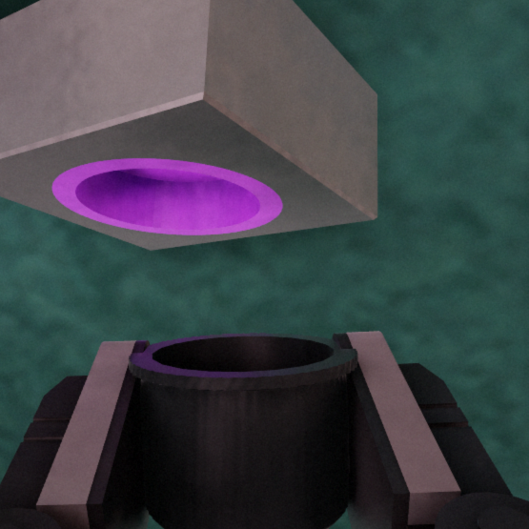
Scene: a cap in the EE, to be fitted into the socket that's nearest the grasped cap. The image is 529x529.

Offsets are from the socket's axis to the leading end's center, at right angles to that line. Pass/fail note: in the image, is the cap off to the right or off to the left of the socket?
Off to the right
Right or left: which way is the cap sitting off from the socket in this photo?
right
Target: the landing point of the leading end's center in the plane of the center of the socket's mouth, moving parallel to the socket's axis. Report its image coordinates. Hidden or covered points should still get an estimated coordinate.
(250, 166)
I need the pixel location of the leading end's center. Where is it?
(242, 351)
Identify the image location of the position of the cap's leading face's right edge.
(354, 347)
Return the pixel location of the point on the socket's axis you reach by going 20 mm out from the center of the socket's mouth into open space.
(160, 313)
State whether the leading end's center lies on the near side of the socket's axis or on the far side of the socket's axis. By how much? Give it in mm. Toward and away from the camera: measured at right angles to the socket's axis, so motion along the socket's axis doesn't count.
20 mm to the near side
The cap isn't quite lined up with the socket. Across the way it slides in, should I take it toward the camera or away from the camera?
away
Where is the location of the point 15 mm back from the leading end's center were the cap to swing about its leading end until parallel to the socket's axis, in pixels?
(237, 463)
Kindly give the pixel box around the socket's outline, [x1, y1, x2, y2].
[75, 168, 260, 229]
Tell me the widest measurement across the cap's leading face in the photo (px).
228
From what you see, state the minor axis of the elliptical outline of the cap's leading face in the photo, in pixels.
45
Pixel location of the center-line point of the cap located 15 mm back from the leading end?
(245, 456)
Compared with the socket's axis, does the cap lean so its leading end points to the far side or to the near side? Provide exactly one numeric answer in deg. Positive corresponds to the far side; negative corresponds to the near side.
-17
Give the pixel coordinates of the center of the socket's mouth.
(168, 203)
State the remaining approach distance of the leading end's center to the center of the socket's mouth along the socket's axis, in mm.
28 mm
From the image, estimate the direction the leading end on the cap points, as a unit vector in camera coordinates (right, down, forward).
[-0.03, -1.00, -0.06]
